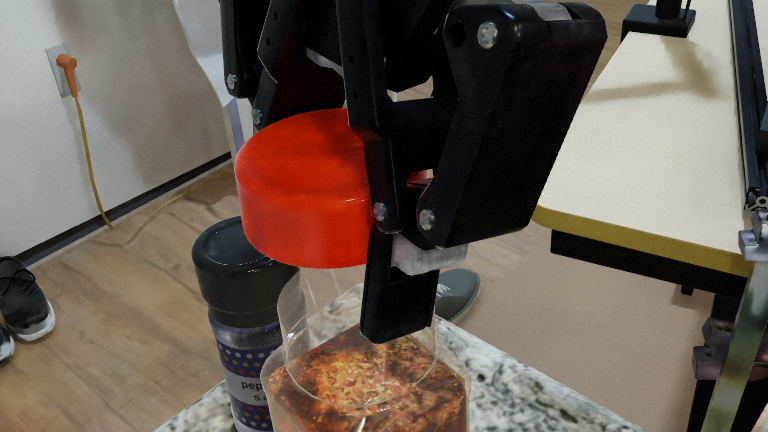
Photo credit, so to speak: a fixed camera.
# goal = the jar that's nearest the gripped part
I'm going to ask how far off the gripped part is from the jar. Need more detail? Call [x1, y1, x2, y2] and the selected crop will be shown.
[130, 62, 500, 432]
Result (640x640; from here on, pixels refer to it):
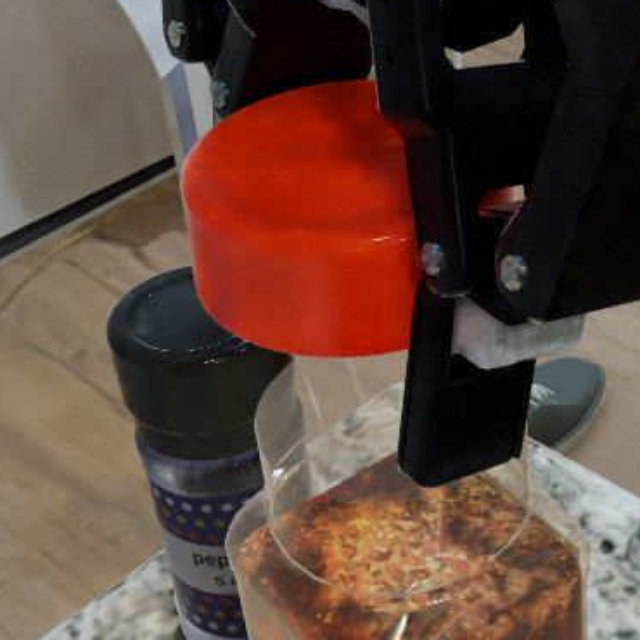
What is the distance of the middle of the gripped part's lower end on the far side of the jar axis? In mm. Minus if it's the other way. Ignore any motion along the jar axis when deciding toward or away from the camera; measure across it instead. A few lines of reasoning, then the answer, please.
Bottom at [358, 260], jar at [390, 407]
Gap along the axis ≈ 31.7 mm
Pushed straight on, it lands at [376, 397]
Its miss has a component of 11.4 px to the far side
Scale that way ≈ 3.46 px/mm
Offset = 11.4 / 3.46 = 3.3 mm
=> 3.3
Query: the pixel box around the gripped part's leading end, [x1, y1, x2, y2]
[195, 177, 521, 360]
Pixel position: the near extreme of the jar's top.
[403, 503]
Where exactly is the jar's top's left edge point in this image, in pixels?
[253, 424]
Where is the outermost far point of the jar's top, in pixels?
[379, 324]
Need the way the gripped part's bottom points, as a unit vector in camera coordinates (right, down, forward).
[0.06, 0.83, 0.56]
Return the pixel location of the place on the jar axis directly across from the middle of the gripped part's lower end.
[374, 269]
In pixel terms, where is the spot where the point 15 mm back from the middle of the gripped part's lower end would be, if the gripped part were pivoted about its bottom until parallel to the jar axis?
[349, 187]
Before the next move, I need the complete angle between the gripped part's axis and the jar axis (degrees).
1
